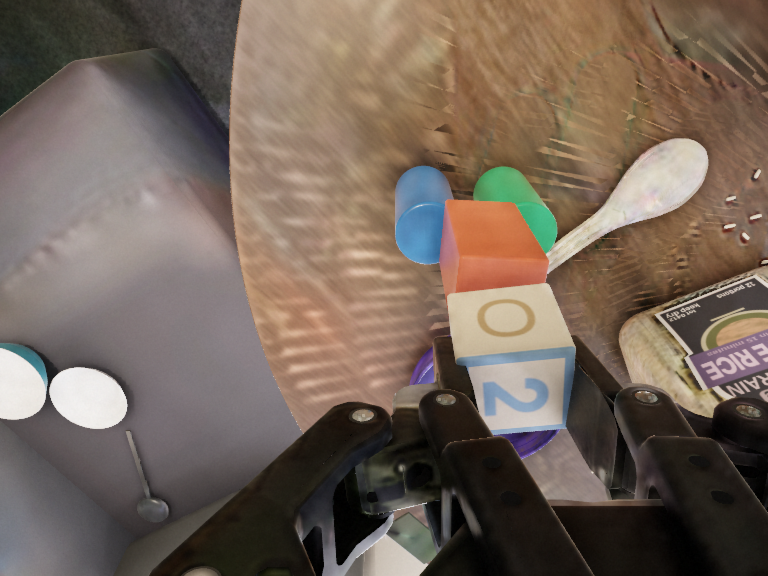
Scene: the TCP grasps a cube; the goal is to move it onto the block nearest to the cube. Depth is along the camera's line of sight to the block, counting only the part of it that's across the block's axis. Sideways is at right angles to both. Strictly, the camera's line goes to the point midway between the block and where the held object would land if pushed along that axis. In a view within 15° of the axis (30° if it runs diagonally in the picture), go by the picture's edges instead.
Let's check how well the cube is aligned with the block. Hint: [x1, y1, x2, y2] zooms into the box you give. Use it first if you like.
[370, 220, 570, 420]
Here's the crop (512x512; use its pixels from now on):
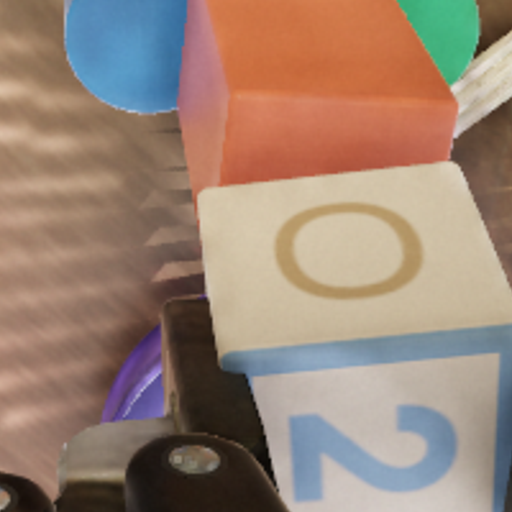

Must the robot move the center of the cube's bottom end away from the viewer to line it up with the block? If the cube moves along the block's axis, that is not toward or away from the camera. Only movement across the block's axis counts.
No

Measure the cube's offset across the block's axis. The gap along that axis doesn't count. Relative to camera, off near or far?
Far

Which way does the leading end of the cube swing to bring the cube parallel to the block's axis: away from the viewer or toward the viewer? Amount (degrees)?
Away, 6 degrees

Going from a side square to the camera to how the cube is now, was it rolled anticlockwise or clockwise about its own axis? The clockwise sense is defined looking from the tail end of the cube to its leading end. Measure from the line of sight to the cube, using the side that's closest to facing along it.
Clockwise

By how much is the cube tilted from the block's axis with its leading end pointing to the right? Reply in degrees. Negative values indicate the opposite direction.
+2

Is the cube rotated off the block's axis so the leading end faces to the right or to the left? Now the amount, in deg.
Right, 2 degrees

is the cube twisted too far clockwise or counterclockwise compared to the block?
counterclockwise

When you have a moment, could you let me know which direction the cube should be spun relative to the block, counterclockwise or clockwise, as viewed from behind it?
Clockwise

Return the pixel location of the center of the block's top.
(330, 199)

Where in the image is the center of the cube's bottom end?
(329, 272)

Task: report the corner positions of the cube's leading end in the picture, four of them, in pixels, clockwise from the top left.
(195, 184), (458, 155), (454, 353), (214, 377)

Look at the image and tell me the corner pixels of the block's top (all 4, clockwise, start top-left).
(230, 90), (464, 102), (423, 301), (206, 290)

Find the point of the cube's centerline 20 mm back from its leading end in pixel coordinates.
(358, 383)

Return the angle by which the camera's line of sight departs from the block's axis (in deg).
30 degrees

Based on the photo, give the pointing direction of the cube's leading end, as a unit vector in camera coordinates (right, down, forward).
[0.02, -0.56, 0.83]

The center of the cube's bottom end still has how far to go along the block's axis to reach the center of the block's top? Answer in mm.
14.9 mm

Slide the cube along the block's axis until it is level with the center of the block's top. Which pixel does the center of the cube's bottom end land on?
(311, 214)
